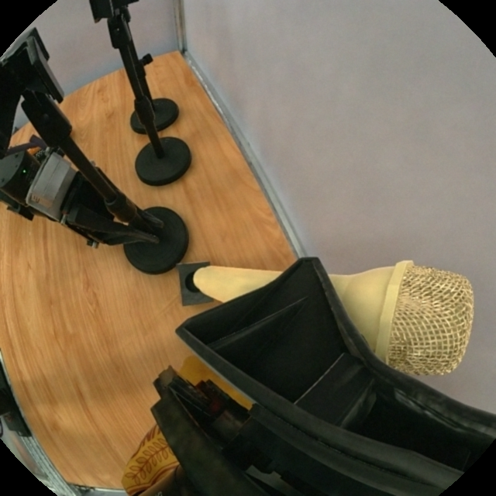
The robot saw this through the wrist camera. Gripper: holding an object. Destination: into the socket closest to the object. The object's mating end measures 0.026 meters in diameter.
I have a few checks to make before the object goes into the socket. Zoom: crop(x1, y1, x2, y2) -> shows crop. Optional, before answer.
crop(160, 210, 260, 310)
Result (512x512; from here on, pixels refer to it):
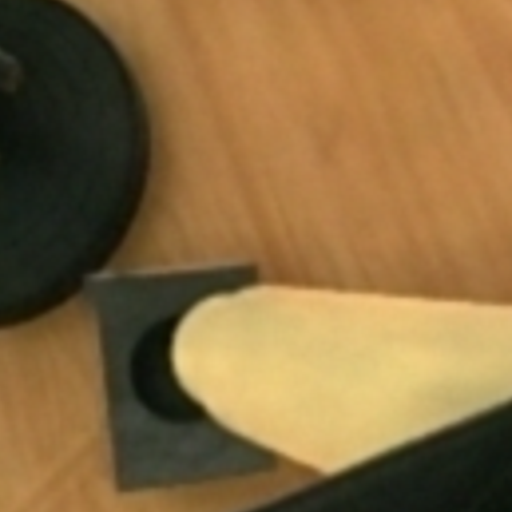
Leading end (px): [224, 351]

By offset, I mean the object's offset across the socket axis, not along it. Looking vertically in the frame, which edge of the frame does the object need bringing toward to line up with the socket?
The bottom edge

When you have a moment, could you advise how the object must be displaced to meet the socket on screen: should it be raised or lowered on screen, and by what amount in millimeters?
Lowered, 8.0 mm

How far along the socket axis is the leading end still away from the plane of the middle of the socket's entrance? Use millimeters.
Unclear when looking along the axis: roughly 23 to 52 mm. A look from the side would help.
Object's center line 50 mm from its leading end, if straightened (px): [288, 380]
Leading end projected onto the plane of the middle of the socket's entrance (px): [195, 337]
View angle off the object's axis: 24 degrees

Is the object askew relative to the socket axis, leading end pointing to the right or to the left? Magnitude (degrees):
Left, 10 degrees

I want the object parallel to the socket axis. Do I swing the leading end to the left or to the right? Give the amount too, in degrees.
Right, 10 degrees
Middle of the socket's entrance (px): [183, 369]
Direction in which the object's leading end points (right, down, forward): [-0.57, 0.02, 0.82]

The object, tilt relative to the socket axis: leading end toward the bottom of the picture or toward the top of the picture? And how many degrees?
0 degrees
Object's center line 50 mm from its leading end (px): [332, 379]
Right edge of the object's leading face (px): [275, 348]
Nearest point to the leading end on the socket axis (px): [211, 387]
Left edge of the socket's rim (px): [129, 371]
